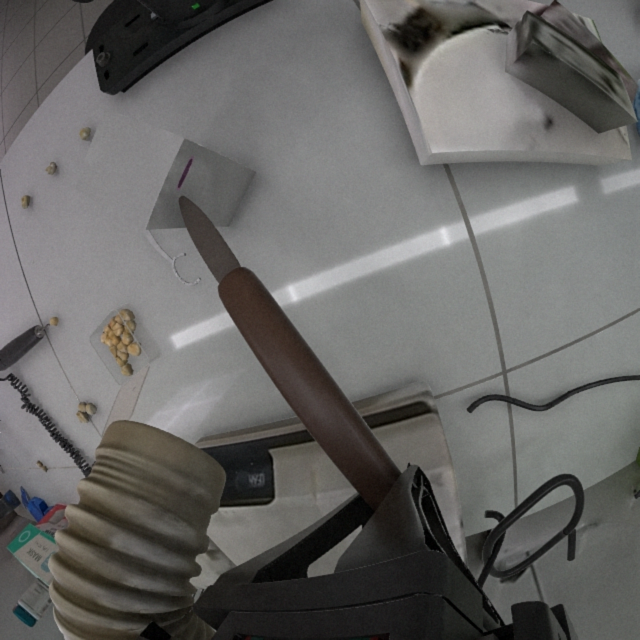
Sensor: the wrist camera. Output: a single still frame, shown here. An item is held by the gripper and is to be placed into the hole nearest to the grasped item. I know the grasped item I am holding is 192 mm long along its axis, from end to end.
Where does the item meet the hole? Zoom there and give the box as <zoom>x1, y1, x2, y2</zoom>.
<zoom>120, 130, 260, 270</zoom>
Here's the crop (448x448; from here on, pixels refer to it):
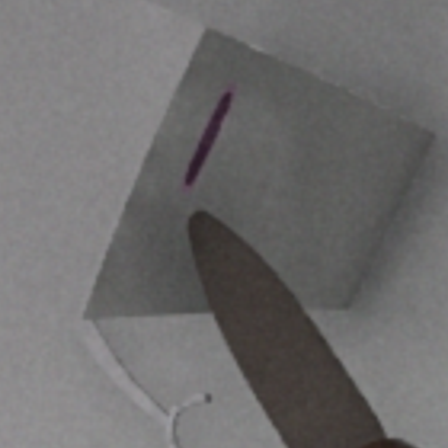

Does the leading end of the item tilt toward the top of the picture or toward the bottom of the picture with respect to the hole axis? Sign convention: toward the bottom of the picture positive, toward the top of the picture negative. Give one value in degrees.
-23.7

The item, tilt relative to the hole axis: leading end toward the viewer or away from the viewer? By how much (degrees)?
Away, 8.1°

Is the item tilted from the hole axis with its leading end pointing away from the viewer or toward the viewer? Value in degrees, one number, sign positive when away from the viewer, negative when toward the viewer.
+8.1
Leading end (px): (193, 215)
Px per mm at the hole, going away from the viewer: 3.9
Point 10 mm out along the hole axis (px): (264, 165)
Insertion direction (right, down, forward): [-0.87, -0.50, -0.02]
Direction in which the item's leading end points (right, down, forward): [-0.58, -0.81, 0.04]
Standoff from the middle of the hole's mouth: 4 mm
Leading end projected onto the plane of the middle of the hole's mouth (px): (169, 203)
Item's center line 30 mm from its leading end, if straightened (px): (377, 312)
